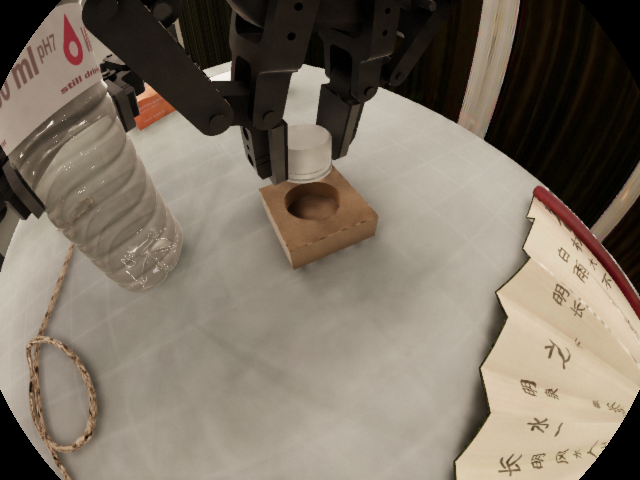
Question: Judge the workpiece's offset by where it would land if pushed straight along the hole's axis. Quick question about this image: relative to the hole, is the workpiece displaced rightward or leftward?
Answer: It's displaced leftward.
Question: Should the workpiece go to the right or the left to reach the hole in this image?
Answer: The right
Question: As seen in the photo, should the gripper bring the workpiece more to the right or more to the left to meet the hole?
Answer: It should bring it more to the right.
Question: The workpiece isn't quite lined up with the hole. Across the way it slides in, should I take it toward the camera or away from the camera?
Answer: toward
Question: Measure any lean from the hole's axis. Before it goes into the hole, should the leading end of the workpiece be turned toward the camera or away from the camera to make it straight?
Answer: toward
